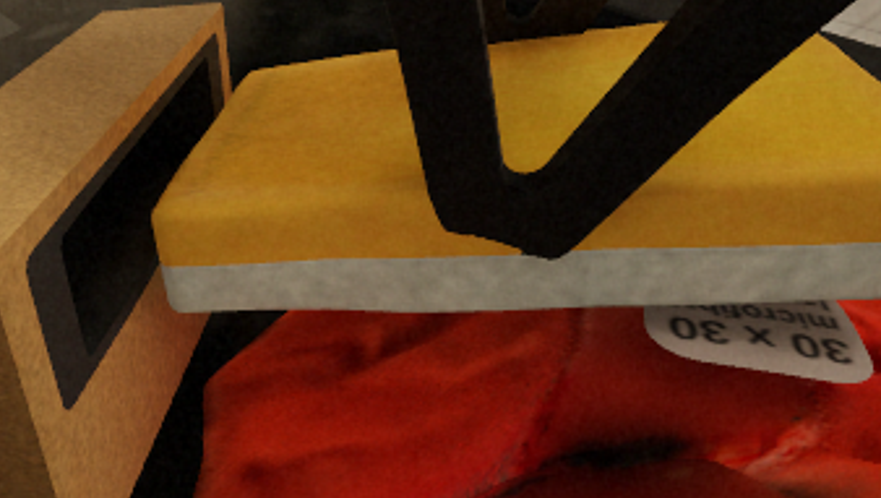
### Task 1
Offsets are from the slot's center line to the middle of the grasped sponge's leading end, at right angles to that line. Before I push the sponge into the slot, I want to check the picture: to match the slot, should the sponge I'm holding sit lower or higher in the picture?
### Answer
lower
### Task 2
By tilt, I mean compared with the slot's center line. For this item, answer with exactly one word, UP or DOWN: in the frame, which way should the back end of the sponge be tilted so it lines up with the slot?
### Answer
DOWN
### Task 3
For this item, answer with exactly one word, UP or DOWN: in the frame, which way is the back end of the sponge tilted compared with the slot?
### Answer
UP
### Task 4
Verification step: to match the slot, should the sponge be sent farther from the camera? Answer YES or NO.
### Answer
NO
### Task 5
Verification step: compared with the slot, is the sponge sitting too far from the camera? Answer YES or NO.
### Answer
YES
